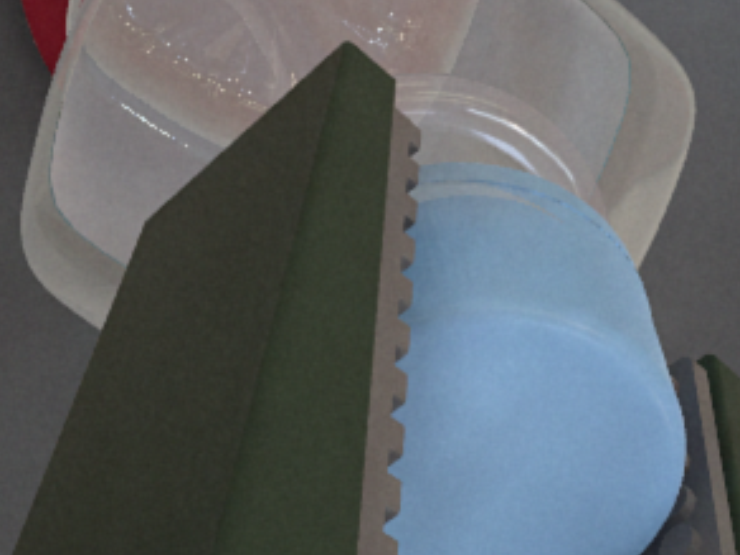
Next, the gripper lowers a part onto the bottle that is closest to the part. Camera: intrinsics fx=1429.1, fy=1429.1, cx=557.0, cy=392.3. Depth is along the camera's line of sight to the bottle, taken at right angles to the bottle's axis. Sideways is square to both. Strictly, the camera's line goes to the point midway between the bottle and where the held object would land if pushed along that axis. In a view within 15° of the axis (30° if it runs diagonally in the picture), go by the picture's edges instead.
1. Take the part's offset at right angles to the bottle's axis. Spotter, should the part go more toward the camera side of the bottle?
Yes
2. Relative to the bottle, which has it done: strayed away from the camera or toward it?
away
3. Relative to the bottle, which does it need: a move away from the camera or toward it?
toward
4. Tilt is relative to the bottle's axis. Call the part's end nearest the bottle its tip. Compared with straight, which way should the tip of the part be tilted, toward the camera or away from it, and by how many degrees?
Away from the camera, 9°
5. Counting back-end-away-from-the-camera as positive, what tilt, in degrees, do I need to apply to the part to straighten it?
-9 degrees
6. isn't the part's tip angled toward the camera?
yes
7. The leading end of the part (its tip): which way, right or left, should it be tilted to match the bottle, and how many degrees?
Left, 10°
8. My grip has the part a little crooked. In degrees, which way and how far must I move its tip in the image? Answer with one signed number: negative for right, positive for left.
10°
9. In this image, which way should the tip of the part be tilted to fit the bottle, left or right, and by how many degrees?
Left, 10 degrees
